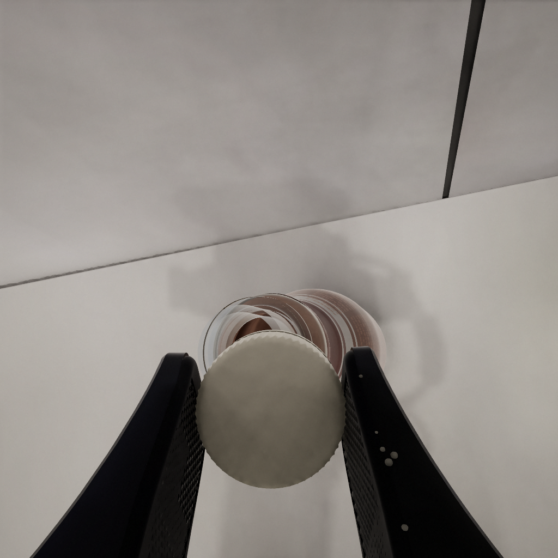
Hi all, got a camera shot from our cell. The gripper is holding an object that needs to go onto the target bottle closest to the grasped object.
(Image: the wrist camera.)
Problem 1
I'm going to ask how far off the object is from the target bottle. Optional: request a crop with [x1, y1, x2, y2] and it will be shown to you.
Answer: [100, 220, 420, 540]
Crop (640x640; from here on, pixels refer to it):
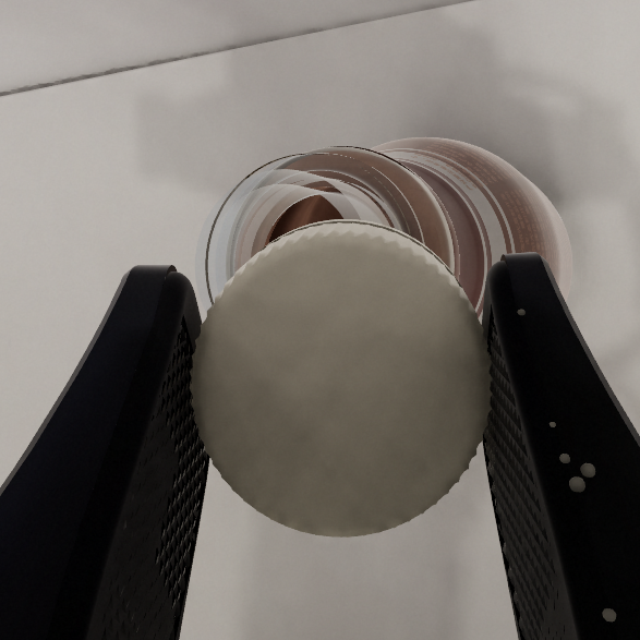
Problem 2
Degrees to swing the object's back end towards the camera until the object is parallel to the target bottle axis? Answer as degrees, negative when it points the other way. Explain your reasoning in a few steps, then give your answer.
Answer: Leading end at (345, 353)
10 mm back along its center line: (342, 373)
If it were straight, that would be at (318, 362)
The difference has a component of 21.6 px nearer to the camera
At about 8.78 px/mm, that's 21.6 / 8.78 = 2.5 mm
Its back end leans asin(2.5 / 10) = 14° that way, so its leading end points further from the camera
Answer: -14
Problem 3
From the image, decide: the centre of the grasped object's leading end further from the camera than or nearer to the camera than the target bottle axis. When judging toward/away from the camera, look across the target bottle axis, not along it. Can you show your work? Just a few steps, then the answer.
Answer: Leading end at (345, 353), target bottle at (280, 263)
Gap along the axis ≈ 9.2 mm
Pushed straight on, it lands at (367, 346)
Its miss has a component of 76.0 px nearer to the camera
Scale that way ≈ 7.24 px/mm
Offset = 76.0 / 7.24 = 10.5 mm
Answer: Nearer
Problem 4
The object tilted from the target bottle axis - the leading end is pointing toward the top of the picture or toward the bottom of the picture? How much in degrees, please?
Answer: Up, 9°
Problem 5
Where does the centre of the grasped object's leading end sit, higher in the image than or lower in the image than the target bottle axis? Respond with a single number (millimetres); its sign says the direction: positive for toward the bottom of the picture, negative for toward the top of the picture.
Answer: 12.1
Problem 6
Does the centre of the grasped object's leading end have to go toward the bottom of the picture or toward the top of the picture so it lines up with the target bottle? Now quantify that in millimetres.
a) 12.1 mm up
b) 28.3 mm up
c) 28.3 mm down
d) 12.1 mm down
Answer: a
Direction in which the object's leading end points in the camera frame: [0.02, 0.04, 1.00]
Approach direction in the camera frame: [0.29, 0.15, 0.95]
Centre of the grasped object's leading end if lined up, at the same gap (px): (252, 263)
